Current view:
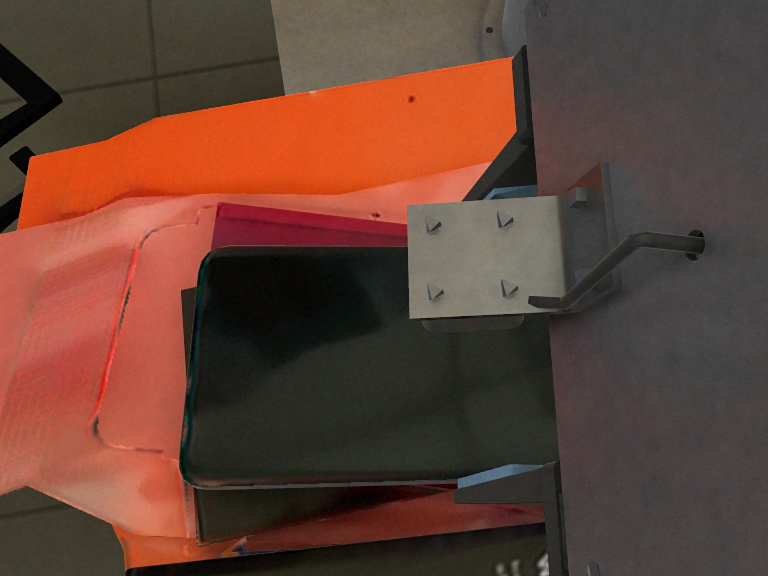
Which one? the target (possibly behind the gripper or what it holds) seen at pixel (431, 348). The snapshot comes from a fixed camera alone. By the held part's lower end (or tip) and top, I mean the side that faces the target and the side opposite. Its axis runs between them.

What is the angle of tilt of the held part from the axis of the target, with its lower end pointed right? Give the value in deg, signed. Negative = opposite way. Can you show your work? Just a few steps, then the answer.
Lower end at [426, 359]
10 mm back along its center line: [425, 351]
If it were straight, that would be at [427, 350]
The difference has a component of 1.5 px left
At about 3.08 px/mm, that's 1.5 / 3.08 = 0.5 mm
Its top leans asin(0.5 / 10) = 3° that way, so its lower end points right
Final answer: 3
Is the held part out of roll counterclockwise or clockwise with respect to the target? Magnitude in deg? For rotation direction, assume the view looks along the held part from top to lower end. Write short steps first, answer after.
Across its lower end, its midline runs from [192, 366] to [670, 352]
Matched to the target, that would run from [197, 332] to [672, 389]
So it's rolled about 9° counterclockwise
Final answer: Counterclockwise, 9 degrees
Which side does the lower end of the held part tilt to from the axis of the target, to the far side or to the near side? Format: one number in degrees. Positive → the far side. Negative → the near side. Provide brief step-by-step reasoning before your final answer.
Lower end at [426, 359]
10 mm back along its center line: [425, 351]
If it were straight, that would be at [427, 350]
The difference has a component of 1.0 px to the near side
At about 2.94 px/mm, that's 1.0 / 2.94 = 0.3 mm
Its top leans asin(0.3 / 10) = 2° that way, so its lower end points to the far side
Final answer: 2
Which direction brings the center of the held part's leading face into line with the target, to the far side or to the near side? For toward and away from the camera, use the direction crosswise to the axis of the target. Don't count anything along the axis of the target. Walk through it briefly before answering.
Lower end at [426, 359], target at [431, 348]
Gap along the axis ≈ 14.5 mm
Pushed straight on, it lands at [425, 372]
Its miss has a component of 24.1 px to the near side
Scale that way ≈ 2.71 px/mm
Offset = 24.1 / 2.71 = 8.9 mm
Final answer: Far side
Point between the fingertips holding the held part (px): [492, 358]
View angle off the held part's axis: 15 degrees
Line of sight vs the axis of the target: 18 degrees
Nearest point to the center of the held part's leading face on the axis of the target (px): [432, 335]
